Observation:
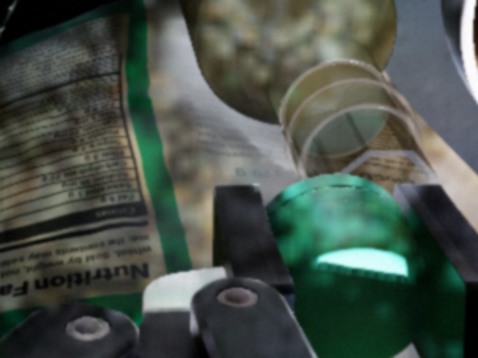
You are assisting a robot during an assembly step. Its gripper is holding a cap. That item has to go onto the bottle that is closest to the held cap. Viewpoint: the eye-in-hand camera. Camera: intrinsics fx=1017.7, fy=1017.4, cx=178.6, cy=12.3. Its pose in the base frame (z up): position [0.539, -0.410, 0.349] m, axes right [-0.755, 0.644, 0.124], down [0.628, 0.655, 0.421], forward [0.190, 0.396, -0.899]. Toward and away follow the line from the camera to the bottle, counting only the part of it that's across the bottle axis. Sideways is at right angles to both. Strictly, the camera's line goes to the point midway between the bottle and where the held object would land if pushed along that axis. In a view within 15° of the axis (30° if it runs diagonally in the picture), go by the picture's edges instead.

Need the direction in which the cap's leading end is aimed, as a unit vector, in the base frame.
[-0.06, 0.05, -1.00]
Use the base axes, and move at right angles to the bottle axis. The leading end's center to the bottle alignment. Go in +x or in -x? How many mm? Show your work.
Move right ≈ 10.9 mm, along [-0.96, 0.28, 0.00]
Move away from the camera ≈ 6.5 mm, along [0.28, 0.96, 0.00]
x: 10.9 × -0.96 + 6.5 × 0.28 = -8.6 mm
=> -x, 8.6 mm
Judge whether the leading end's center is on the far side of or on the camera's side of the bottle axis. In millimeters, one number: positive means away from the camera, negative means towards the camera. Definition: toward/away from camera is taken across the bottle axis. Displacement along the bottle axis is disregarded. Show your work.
Leading end at [329, 237], bottle at [381, 197]
Gap along the axis ≈ 11.6 mm
Pushed straight on, it lands at [311, 195]
Its miss has a component of 29.9 px towards the camera
Scale that way ≈ 4.58 px/mm
Offset = 29.9 / 4.58 = 6.5 mm
=> -6.5
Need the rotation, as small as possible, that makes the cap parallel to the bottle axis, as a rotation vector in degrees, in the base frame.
[-3, -4, 0]
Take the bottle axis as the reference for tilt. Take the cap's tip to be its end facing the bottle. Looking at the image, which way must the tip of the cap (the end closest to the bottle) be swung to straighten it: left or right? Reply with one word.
left
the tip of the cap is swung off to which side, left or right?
right
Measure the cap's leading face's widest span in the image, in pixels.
154 px
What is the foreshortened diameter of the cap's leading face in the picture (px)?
122 px
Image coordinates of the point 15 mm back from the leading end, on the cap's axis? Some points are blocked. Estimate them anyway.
[346, 299]
